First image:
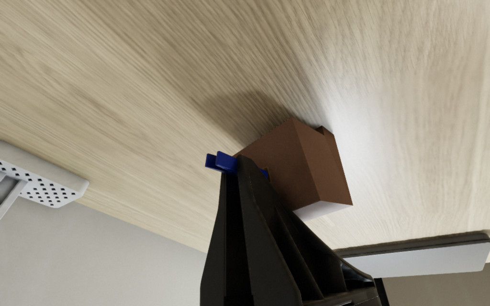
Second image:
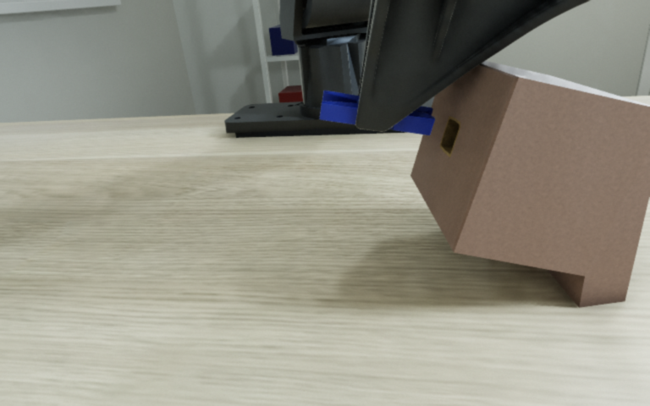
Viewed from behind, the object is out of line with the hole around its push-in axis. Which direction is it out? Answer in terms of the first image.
Clockwise
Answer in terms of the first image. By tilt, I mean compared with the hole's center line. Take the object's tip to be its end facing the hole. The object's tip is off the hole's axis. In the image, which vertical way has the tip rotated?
Down
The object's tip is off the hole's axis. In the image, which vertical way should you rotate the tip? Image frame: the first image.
Up
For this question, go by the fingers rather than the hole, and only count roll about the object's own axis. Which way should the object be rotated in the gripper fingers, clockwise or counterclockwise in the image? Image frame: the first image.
Counterclockwise
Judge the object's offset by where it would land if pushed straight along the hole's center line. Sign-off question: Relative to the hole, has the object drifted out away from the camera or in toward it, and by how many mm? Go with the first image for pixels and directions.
In toward the camera, 7 mm
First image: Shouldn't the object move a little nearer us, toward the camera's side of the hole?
No
